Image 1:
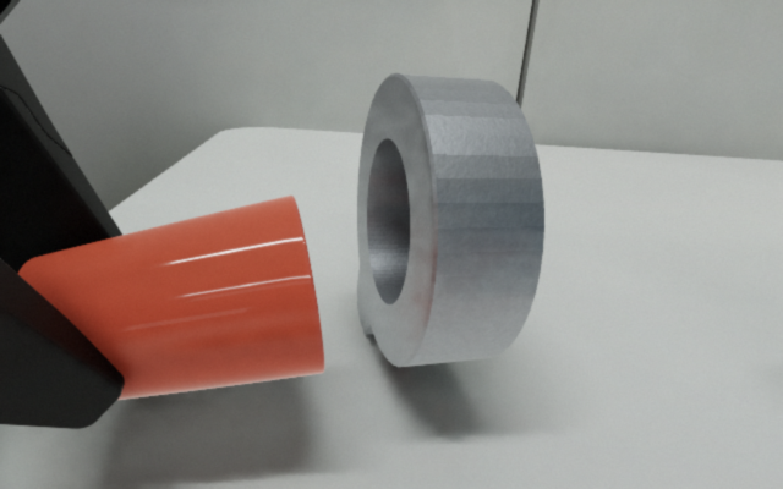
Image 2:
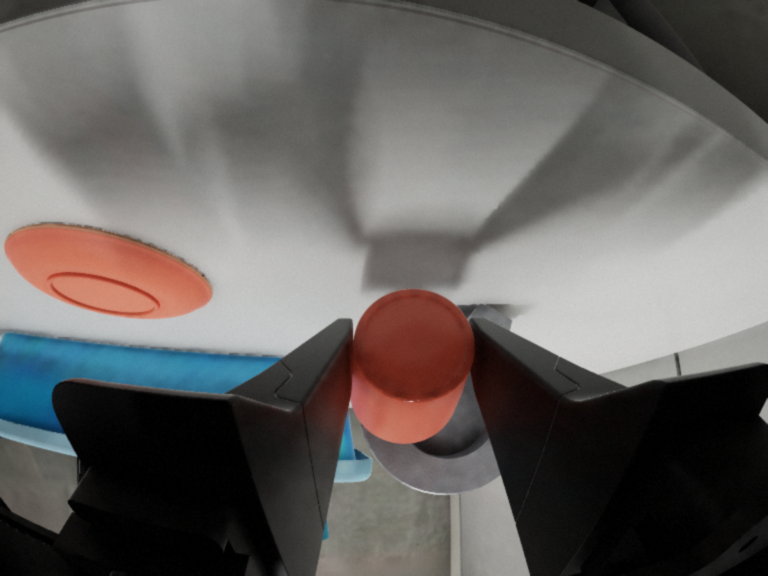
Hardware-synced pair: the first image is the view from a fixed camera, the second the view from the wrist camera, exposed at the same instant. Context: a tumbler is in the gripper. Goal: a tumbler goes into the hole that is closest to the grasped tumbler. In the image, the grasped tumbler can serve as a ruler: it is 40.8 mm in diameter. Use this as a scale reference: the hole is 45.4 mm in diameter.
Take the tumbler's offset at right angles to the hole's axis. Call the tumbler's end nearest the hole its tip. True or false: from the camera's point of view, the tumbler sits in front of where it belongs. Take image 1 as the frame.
True

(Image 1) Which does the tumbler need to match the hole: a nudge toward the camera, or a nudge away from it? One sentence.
It needs a nudge away from the camera.

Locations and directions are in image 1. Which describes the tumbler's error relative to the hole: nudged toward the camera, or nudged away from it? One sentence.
It's nudged toward the camera.

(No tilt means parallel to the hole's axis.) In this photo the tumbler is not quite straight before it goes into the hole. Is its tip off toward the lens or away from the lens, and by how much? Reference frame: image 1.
Toward the lens, 1.8°

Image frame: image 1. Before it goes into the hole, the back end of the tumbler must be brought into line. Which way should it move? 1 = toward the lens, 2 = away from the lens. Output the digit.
1

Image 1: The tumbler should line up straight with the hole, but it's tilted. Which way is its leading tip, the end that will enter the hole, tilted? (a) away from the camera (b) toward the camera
b

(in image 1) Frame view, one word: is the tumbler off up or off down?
down

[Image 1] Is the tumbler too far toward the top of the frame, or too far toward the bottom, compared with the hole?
Too far toward the bottom

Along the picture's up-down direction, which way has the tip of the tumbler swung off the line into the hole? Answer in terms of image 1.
Upward
